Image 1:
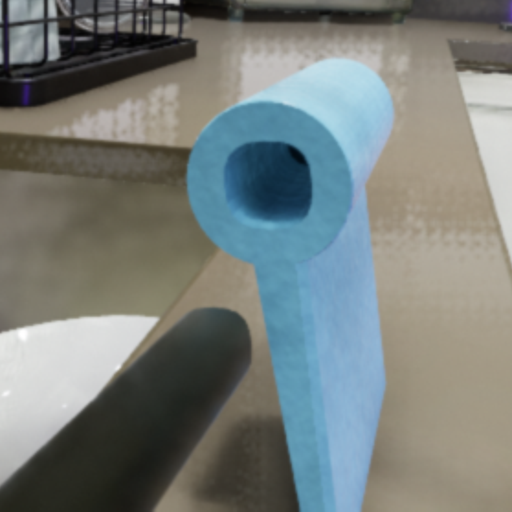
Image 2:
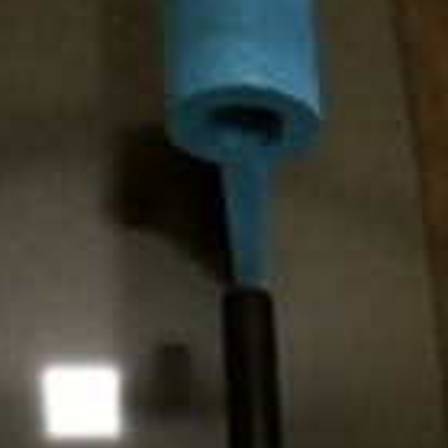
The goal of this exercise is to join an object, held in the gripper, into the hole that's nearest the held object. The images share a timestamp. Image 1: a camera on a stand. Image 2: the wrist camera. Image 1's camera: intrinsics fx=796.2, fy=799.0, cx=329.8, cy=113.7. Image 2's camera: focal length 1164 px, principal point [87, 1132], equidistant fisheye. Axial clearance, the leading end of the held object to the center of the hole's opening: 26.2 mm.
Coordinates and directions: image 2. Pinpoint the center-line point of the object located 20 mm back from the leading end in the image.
[253, 407]
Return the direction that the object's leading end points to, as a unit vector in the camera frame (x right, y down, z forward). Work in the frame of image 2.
[-0.01, -0.99, -0.12]
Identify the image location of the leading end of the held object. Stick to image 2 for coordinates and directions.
[246, 296]
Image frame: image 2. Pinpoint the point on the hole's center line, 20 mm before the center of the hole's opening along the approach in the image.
[246, 231]
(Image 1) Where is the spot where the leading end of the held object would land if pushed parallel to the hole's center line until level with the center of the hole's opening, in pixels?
[276, 256]
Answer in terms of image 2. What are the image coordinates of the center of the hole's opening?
[242, 127]
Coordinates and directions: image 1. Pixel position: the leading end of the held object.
[217, 341]
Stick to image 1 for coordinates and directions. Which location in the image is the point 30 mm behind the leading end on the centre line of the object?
[86, 495]
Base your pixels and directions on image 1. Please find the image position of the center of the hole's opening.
[267, 185]
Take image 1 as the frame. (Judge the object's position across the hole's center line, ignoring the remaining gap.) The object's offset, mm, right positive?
1.1 mm
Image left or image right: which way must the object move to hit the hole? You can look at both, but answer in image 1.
Image left
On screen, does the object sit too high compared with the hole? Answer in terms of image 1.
No
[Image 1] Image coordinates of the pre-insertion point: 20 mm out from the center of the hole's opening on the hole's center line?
[223, 230]
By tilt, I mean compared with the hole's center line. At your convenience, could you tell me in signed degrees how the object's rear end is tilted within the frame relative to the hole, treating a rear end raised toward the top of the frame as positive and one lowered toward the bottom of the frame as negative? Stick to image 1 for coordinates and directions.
+6°
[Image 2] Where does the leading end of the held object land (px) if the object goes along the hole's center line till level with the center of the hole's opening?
[242, 160]
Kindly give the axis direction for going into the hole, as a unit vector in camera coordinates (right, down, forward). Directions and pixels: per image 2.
[0.01, -0.97, -0.23]
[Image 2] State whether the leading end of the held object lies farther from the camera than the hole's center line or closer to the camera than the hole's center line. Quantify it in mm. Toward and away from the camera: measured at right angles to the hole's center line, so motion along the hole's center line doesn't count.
Farther, 9.7 mm
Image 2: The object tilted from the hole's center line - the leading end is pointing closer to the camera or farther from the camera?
Farther
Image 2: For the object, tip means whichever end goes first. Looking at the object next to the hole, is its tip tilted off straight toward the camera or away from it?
Its tip is tilted off away from the camera.
